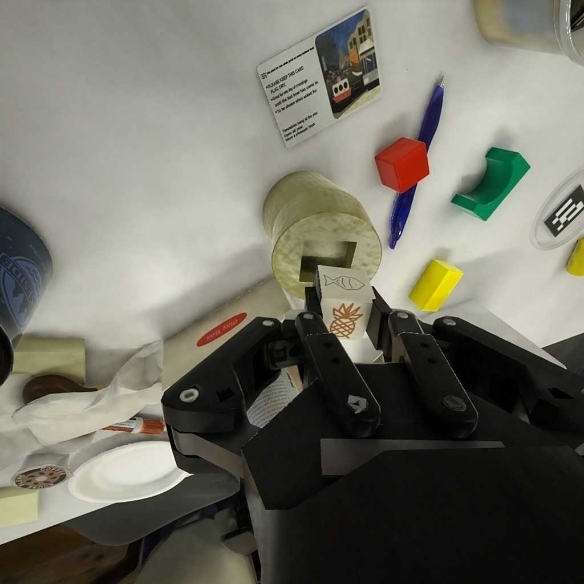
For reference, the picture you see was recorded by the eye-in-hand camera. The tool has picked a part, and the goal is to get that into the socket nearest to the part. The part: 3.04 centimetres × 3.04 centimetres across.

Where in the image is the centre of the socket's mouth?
(326, 262)

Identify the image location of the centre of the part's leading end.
(335, 286)

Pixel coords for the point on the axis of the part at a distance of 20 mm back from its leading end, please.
(340, 307)

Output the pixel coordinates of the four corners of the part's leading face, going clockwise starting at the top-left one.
(317, 264), (366, 270), (352, 306), (308, 302)

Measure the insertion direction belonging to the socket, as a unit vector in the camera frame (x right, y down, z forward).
[-0.03, -0.66, 0.75]

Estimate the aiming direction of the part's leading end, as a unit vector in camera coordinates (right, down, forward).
[-0.01, -0.62, 0.78]

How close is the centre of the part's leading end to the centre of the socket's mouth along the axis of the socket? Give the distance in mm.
22.7 mm

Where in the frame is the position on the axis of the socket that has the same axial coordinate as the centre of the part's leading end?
(330, 283)

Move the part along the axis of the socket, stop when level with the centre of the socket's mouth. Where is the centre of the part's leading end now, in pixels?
(331, 265)

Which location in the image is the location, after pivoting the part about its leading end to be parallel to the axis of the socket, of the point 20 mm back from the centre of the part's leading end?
(340, 309)

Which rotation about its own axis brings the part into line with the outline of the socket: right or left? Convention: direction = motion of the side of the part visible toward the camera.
Left

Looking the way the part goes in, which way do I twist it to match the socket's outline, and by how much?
Counterclockwise, 4°

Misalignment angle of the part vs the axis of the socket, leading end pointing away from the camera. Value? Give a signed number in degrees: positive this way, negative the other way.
3

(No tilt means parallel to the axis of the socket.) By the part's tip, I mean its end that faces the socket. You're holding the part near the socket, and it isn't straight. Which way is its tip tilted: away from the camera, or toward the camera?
away

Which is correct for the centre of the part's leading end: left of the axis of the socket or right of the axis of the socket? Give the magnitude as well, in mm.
2.8 mm right

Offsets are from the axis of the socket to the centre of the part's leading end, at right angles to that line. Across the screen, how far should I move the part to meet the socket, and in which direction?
2.8 mm to the left

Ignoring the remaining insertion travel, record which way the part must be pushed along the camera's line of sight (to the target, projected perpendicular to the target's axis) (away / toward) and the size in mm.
Toward, 3.4 mm

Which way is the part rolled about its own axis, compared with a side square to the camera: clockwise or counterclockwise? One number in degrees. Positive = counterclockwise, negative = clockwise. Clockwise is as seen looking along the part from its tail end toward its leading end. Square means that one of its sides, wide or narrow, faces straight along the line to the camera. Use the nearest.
-23

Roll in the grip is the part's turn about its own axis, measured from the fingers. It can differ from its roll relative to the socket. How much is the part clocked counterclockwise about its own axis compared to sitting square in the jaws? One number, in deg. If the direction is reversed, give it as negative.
-7
